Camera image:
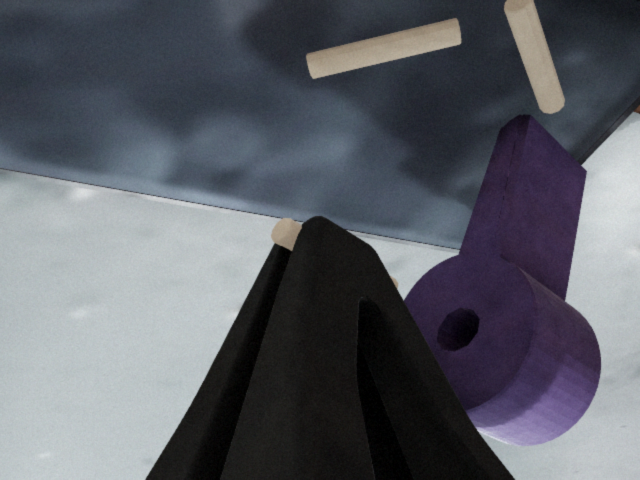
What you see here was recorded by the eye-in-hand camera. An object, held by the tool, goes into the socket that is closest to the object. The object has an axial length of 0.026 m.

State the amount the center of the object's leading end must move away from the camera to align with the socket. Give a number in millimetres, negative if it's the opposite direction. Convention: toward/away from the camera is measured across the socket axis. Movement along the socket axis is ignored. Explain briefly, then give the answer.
Leading end at x=388, y=289, socket at x=457, y=329
Gap along the axis ≈ 16.8 mm
Pushed straight in, it lands at x=443, y=320
Its miss has a component of 16.5 px away from the camera
Scale that way ≈ 4.24 px/mm
Offset = 16.5 / 4.24 = 3.9 mm
Final answer: -3.9

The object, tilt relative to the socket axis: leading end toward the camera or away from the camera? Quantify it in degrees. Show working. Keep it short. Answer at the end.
Leading end at x=388, y=289
20 mm back along its center line: x=309, y=245
If it were straight, that would be at x=310, y=244
The difference has a component of 0.9 px away from the camera
At about 3.93 px/mm, that's 0.9 / 3.93 = 0.2 mm
Its tail end leans asin(0.2 / 20) = 1° that way, so its leading end points toward the camera
Final answer: Toward, 1 degree

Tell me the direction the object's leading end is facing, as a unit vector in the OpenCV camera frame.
[0.68, 0.39, 0.62]
